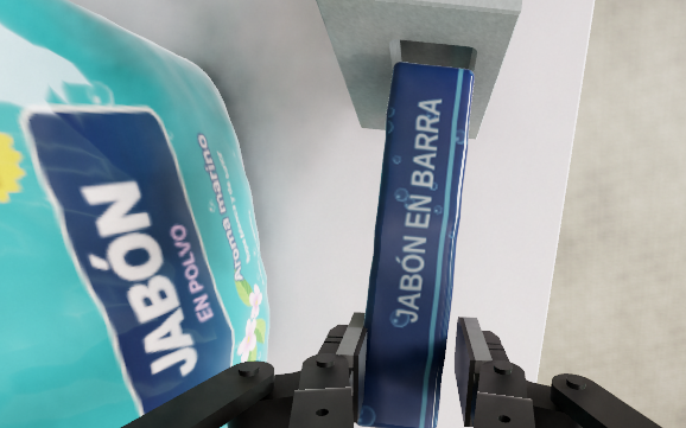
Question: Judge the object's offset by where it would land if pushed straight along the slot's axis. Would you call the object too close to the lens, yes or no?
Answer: Yes
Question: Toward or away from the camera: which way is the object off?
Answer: Toward the camera
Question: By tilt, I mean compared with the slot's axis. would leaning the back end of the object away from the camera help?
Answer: no
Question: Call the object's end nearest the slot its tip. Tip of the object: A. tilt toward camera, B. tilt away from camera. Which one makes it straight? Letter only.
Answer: B
